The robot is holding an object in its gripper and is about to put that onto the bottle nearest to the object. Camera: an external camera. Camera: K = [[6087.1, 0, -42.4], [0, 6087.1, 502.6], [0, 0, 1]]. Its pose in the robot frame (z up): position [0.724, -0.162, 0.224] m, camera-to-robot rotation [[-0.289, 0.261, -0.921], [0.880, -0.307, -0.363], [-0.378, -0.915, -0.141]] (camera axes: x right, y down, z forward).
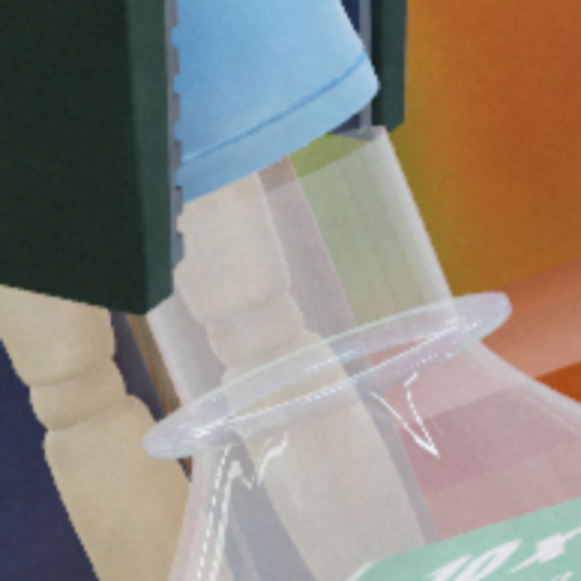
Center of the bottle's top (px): (322, 366)
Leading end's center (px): (212, 162)
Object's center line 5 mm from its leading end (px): (188, 109)
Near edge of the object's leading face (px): (223, 188)
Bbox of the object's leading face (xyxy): [45, 82, 380, 242]
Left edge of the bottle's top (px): (139, 439)
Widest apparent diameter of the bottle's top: 394 px
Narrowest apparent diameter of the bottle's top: 56 px
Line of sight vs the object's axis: 81°
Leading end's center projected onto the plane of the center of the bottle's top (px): (297, 371)
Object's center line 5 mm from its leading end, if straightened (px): (191, 108)
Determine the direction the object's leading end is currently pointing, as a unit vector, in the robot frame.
[-0.06, 0.03, -1.00]
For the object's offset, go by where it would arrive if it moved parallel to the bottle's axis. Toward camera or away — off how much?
3 mm away from the camera.
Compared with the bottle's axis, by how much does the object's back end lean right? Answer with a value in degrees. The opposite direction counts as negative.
-3
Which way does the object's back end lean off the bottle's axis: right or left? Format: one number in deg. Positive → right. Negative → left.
-3
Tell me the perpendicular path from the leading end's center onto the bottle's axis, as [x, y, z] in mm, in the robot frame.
[2.1, 3.0, 0.0]
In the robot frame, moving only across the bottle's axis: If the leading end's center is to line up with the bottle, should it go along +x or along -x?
+x
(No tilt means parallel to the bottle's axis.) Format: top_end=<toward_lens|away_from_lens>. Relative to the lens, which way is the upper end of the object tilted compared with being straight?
top_end=toward_lens
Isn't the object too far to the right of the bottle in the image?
No
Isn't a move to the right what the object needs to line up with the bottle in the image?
Yes
